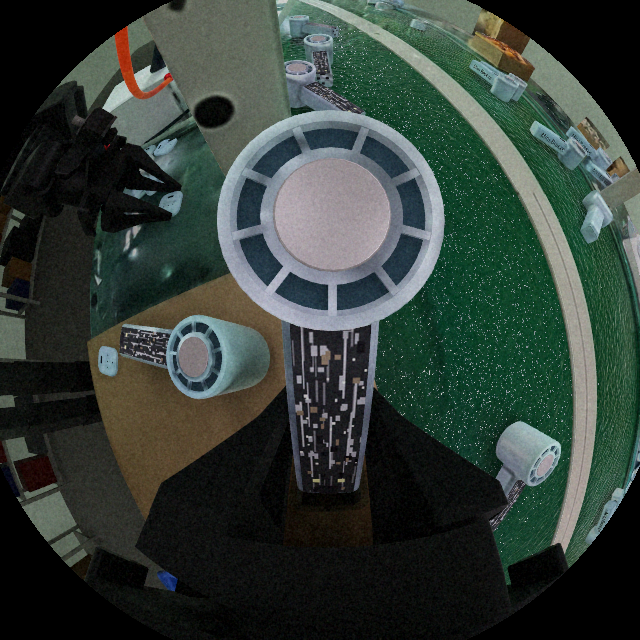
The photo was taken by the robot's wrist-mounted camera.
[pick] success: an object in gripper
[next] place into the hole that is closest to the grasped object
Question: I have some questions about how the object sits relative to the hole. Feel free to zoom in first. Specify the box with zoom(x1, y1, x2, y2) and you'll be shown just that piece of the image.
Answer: zoom(160, 290, 510, 640)
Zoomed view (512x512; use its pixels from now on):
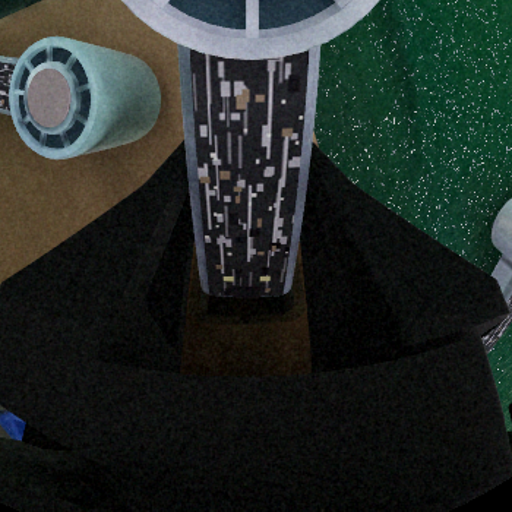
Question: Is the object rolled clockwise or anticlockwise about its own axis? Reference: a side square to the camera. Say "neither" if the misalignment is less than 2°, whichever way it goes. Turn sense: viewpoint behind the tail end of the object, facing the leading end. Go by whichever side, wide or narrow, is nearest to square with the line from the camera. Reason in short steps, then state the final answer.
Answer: Across its leading end, its midline runs from (203, 263) to (289, 262)
Square to the camera, that would run from (203, 262) to (289, 263)
So it's rolled about 1° anticlockwise
Answer: neither
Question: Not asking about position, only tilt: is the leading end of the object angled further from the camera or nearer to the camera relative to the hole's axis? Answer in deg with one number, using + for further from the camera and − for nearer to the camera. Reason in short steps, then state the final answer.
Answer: If it were straight, the object would be seen about 41° from end-on
It's seen about 37° from end-on
Its tail end leans 41 - 37 = 4° nearer to the camera, so its leading end points further from the camera
Answer: +4
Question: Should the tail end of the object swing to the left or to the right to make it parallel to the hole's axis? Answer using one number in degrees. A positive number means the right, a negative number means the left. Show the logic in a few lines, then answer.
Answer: Leading end at (246, 264)
50 mm back along its center line: (247, 156)
If it were straight, that would be at (246, 150)
The difference has a component of 1.4 px to the right
At about 3.48 px/mm, that's 1.4 / 3.48 = 0.4 mm
Its tail end leans asin(0.4 / 50) = 0° that way
Answer: 0
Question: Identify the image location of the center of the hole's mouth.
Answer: (246, 281)
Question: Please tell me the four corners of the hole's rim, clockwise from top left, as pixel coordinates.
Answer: (205, 251), (286, 249), (296, 313), (198, 315)
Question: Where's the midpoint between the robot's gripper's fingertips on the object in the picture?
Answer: (247, 150)
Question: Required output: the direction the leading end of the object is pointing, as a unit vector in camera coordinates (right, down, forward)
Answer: [0.01, 0.96, 0.29]
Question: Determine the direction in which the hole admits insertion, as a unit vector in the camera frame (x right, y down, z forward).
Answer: [0.02, 0.97, 0.22]
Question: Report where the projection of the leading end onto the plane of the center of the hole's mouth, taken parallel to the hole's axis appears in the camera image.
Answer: (246, 281)
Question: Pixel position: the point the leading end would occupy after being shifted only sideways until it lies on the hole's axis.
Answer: (246, 264)
